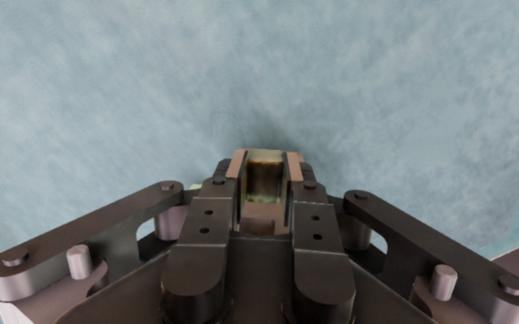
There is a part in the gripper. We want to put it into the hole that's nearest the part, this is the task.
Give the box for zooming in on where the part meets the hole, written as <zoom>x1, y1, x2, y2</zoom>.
<zoom>190, 140, 320, 270</zoom>
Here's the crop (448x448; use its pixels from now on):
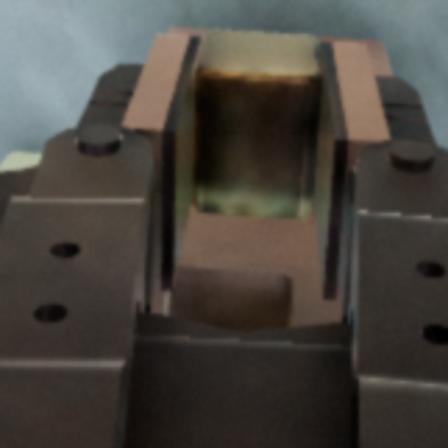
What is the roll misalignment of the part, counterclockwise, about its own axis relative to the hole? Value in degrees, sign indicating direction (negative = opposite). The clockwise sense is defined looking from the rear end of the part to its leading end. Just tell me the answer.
-1
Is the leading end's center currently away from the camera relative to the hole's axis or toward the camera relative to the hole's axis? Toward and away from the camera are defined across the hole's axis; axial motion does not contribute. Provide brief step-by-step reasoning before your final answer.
Leading end at (253, 190), hole at (228, 304)
Gap along the axis ≈ 22.5 mm
Pushed straight in, it lands at (244, 314)
Its miss has a component of 8.7 px toward the camera
Scale that way ≈ 3.48 px/mm
Offset = 8.7 / 3.48 = 2.5 mm
So: toward
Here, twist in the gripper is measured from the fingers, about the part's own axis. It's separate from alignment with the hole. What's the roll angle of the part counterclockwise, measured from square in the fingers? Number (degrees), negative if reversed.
-1
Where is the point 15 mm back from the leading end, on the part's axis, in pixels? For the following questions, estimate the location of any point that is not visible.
(258, 100)
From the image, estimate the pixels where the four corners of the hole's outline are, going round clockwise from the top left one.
(170, 265), (292, 274), (294, 347), (158, 338)
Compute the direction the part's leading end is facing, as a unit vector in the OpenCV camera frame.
[-0.04, 0.92, 0.38]
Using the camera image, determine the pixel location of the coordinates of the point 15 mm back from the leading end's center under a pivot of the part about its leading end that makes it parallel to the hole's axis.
(259, 100)
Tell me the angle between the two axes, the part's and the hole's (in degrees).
1
